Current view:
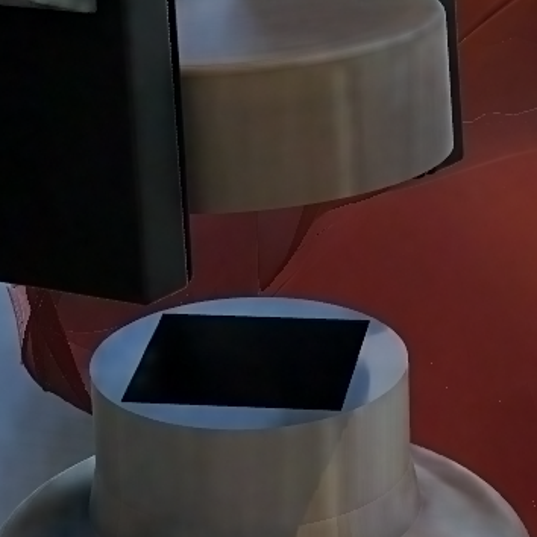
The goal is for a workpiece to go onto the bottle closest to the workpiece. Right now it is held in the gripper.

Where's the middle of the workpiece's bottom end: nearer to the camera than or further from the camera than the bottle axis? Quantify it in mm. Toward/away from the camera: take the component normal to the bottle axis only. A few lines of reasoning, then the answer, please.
Lower end at (238, 156), bottle at (248, 360)
Gap along the axis ≈ 23.8 mm
Pushed straight on, it lands at (249, 392)
Its miss has a component of 32.2 px nearer to the camera
Scale that way ≈ 4.37 px/mm
Offset = 32.2 / 4.37 = 7.4 mm
Answer: 7.4 mm nearer

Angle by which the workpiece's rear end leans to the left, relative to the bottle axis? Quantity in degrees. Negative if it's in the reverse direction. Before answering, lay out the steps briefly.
Lower end at (238, 156)
10 mm back along its center line: (230, 50)
If it were straight, that would be at (234, 52)
The difference has a component of 3.7 px to the left
At about 11.03 px/mm, that's 3.7 / 11.03 = 0.3 mm
Its rear end leans asin(0.3 / 10) = 2° that way, so its lower end points to the right
Answer: 2

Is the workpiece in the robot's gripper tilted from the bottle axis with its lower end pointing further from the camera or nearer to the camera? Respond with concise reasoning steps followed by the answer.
If it were straight, the workpiece would be seen about 70° from end-on
It's seen about 76° from end-on
Its rear end leans 76 - 70 = 6° further from the camera, so its lower end points nearer to the camera
Answer: nearer
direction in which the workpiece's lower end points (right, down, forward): [0.09, 0.97, 0.24]
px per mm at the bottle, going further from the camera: 4.3
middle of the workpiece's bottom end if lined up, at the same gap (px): (238, 129)
